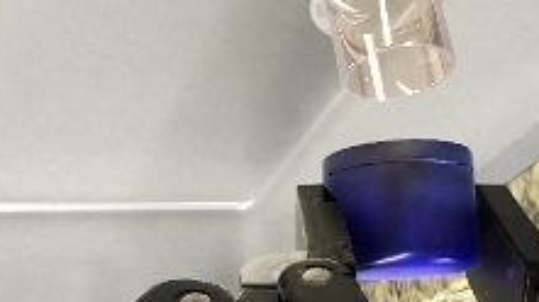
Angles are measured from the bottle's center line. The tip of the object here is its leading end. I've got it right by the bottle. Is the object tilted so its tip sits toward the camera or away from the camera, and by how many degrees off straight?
Tip toward the camera, 8°

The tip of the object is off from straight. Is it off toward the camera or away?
toward

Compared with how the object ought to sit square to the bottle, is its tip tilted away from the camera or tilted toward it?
Toward it

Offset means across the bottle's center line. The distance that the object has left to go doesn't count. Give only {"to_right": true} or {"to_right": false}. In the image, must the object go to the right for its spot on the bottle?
{"to_right": true}

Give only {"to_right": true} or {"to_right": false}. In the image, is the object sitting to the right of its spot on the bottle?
{"to_right": false}

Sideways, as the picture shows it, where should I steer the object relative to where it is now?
Further right

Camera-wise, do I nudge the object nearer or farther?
farther

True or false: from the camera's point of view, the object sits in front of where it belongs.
True

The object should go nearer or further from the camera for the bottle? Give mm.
Further, 2.6 mm.

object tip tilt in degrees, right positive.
8

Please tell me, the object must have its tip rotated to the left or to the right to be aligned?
To the left.
